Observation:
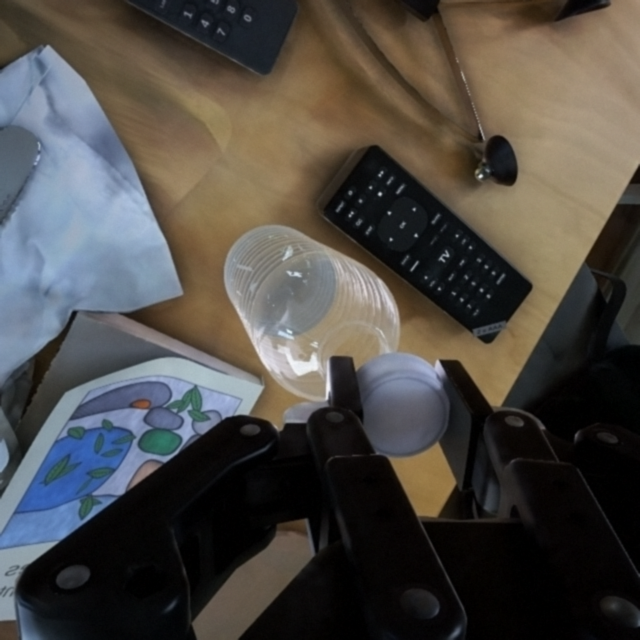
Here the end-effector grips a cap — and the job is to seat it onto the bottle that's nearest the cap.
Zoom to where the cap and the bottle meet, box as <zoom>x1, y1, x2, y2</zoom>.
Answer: <zoom>290, 260, 510, 480</zoom>
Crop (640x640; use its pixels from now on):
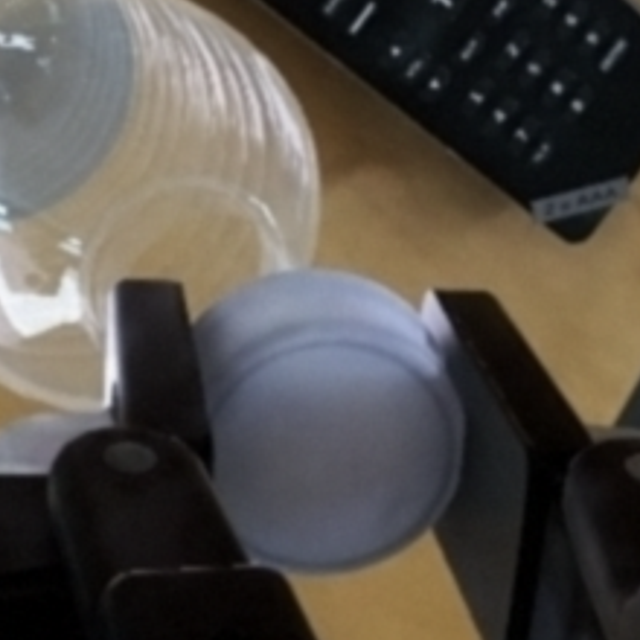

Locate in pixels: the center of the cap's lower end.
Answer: [304, 399]

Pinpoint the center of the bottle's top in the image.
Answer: [187, 283]

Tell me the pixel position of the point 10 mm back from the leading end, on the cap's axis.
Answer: [320, 447]

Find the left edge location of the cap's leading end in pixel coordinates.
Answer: [162, 398]

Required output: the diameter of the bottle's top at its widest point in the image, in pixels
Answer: 220 px

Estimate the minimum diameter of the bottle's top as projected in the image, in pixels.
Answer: 196 px

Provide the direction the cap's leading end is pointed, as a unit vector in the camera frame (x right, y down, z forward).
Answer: [-0.03, -0.32, 0.95]

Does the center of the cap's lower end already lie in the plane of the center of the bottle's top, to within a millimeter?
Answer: no

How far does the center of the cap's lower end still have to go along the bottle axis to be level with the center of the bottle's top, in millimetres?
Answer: 44.2 mm

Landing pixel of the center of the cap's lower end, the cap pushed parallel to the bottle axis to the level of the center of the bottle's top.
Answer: [171, 265]

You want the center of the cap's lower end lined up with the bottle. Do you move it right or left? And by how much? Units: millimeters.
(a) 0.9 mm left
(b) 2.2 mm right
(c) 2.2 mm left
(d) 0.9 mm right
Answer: b

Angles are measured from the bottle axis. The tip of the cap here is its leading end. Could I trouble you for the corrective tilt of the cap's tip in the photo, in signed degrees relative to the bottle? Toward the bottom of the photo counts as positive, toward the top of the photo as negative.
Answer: +4°

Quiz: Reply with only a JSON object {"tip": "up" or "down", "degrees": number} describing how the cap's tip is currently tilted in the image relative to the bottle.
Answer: {"tip": "up", "degrees": 4}

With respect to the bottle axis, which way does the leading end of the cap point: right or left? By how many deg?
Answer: right, 13°

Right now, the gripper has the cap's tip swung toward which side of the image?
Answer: Right

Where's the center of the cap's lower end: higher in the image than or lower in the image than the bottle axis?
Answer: higher

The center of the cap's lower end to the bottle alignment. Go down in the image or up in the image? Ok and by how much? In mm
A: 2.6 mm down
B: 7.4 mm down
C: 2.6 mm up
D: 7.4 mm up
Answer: A
